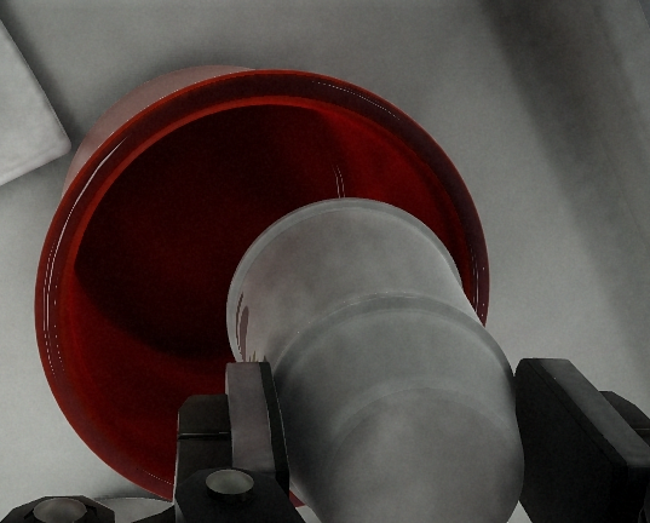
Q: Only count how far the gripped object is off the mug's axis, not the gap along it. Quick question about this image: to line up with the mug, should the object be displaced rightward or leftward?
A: It should be displaced leftward.
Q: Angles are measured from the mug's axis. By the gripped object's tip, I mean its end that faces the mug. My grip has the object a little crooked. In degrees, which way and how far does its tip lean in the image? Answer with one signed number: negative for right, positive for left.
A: -7°
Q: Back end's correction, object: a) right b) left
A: a
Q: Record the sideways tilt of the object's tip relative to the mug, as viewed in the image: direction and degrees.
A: Right, 7°
